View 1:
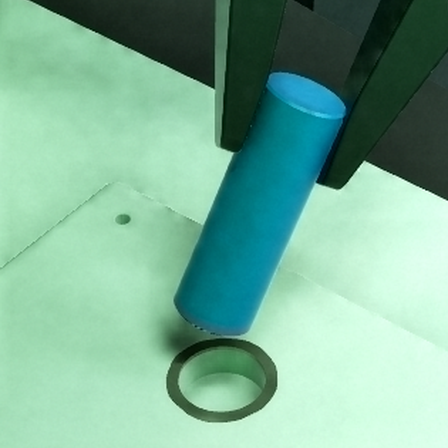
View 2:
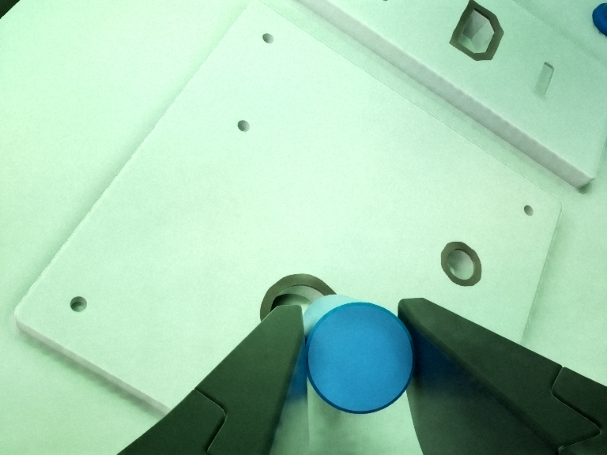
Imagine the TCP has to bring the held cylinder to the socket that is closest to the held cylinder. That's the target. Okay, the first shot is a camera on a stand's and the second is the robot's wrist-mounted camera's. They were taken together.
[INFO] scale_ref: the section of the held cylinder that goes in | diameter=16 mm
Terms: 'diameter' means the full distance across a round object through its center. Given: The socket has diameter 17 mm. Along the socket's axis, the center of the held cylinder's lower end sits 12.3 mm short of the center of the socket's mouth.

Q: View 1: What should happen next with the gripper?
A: Tilt the held cylinder's back end 21 degrees to the left and 15 degrees toward the viewer, pivoting on its leading end. Move the held cylinder 2 mm to the right and 6 mm toward the viewer. Then guide it straight in.
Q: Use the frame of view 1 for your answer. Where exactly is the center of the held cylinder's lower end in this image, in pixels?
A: (212, 313)
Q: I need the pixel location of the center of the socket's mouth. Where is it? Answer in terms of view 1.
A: (222, 378)
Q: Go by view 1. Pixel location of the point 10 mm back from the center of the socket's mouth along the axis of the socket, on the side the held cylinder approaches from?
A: (221, 344)
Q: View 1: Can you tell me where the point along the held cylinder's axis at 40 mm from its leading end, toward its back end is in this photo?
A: (287, 137)
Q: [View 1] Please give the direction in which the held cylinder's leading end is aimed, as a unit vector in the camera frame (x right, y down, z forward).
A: [-0.41, 0.82, 0.40]
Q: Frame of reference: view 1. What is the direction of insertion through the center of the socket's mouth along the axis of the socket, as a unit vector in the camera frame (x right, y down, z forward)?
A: [-0.09, 0.71, 0.70]
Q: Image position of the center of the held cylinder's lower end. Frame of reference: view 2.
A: (336, 331)
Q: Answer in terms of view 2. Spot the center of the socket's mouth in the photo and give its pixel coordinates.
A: (304, 319)
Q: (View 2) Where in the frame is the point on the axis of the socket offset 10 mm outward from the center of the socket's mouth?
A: (319, 308)
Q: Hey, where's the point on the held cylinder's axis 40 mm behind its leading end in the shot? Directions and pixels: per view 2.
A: (353, 349)
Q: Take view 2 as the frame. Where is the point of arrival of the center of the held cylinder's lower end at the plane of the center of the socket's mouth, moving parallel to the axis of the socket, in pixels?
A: (315, 343)
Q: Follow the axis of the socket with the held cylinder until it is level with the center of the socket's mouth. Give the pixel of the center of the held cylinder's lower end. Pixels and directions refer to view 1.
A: (213, 356)
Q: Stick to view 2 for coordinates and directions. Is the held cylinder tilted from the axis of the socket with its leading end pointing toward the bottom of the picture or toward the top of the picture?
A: Up
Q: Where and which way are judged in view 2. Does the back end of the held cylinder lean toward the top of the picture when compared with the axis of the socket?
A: No
